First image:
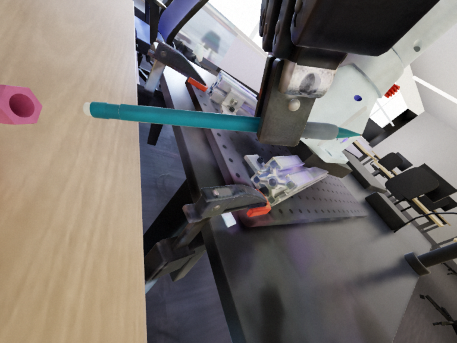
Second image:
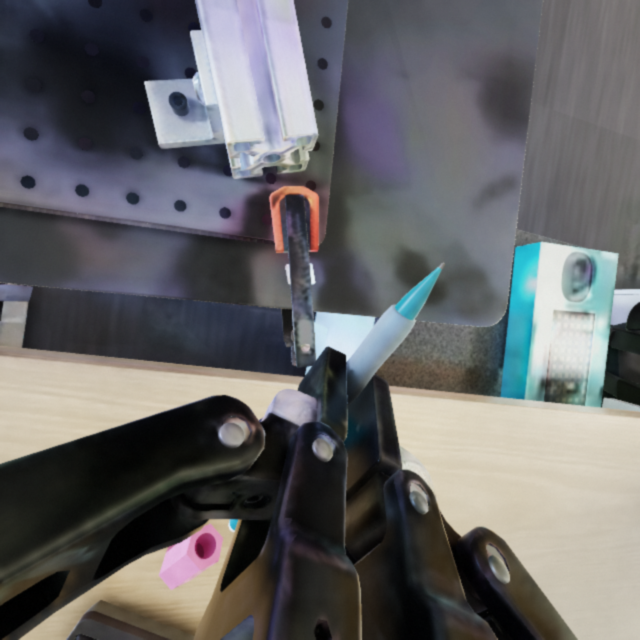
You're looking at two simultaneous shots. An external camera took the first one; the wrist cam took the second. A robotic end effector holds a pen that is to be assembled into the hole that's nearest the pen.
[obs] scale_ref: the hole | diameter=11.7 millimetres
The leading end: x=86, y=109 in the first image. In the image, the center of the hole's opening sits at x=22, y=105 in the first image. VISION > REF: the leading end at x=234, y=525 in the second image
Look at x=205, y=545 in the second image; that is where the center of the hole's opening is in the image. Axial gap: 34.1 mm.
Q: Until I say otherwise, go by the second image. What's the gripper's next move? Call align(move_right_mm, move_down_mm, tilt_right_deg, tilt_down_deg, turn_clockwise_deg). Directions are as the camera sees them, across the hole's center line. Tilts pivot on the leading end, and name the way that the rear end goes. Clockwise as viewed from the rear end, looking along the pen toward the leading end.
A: align(0.6, -1.5, 7, 4, 0)
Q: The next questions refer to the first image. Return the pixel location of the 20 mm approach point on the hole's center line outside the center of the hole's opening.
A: x=60, y=109
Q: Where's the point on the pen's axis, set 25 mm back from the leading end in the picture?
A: x=138, y=114
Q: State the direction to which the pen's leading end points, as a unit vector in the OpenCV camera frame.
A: [-0.99, -0.07, -0.11]
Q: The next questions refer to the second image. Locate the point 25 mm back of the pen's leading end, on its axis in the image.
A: x=255, y=499
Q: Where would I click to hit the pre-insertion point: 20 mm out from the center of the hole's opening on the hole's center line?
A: x=222, y=532
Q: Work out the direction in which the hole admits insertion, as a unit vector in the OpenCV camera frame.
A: [-0.60, 0.66, 0.44]
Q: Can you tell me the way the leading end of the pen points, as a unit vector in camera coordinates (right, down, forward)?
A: [-0.50, 0.76, 0.42]
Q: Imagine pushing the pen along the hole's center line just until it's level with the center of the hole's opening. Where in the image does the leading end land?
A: x=203, y=548
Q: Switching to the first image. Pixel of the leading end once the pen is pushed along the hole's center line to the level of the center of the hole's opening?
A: x=21, y=102
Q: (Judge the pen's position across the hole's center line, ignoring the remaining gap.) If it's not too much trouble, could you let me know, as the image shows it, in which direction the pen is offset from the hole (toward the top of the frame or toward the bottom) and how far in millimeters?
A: Toward the top of the frame, 1.5 mm
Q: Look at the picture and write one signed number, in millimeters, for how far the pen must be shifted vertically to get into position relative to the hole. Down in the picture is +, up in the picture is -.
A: +1.5 mm
